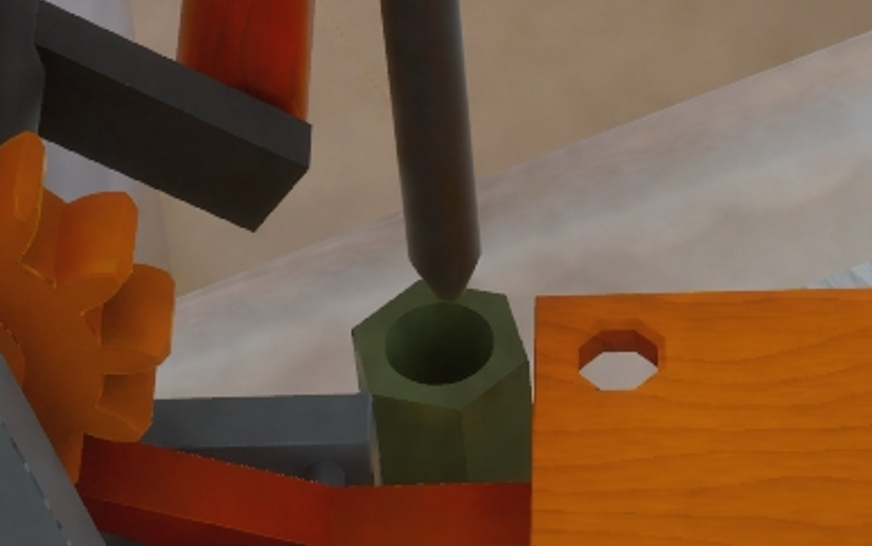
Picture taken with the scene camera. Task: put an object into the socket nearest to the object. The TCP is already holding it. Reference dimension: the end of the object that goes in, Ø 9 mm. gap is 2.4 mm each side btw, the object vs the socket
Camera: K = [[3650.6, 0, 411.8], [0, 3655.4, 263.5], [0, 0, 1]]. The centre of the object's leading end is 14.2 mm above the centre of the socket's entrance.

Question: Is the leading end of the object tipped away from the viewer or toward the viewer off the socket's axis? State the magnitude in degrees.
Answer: 0 degrees
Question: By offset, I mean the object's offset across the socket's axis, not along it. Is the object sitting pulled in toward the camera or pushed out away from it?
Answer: Pulled in toward the camera, 4 mm.
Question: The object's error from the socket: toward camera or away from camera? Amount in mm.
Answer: Toward camera, 4 mm.
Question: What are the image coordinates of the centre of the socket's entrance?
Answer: (439, 343)
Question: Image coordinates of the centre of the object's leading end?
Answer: (448, 289)
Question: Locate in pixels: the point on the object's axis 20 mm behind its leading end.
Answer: (437, 174)
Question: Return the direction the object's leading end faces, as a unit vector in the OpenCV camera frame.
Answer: [0.07, 0.69, 0.72]
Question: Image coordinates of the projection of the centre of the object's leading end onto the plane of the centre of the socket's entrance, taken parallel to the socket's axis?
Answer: (456, 367)
